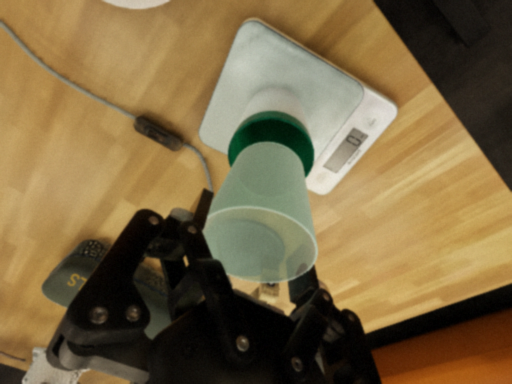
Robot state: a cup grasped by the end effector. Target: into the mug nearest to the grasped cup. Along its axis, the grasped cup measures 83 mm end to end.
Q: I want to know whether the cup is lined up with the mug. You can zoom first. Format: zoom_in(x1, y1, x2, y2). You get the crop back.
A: zoom_in(180, 70, 370, 260)
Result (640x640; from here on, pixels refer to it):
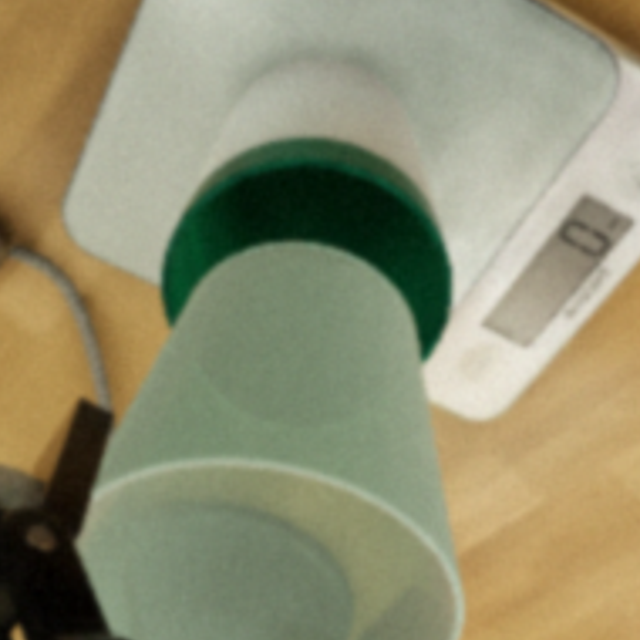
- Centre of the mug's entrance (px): (304, 299)
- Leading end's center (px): (299, 340)
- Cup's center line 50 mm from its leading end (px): (273, 482)
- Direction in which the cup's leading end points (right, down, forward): [0.14, -0.66, 0.74]
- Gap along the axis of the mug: 9 mm
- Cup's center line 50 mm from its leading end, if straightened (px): (287, 470)
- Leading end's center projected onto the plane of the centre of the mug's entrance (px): (300, 321)
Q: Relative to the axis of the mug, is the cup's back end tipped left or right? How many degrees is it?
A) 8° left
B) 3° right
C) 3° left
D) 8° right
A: C
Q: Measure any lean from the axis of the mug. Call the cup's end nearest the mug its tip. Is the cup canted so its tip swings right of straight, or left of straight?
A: Right
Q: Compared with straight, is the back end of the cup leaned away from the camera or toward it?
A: Away from the camera
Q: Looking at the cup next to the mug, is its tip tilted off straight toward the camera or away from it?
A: Its tip is tilted off toward the camera.
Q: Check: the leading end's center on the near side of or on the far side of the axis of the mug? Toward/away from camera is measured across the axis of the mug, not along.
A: Far side
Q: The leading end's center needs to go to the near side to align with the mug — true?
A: Yes
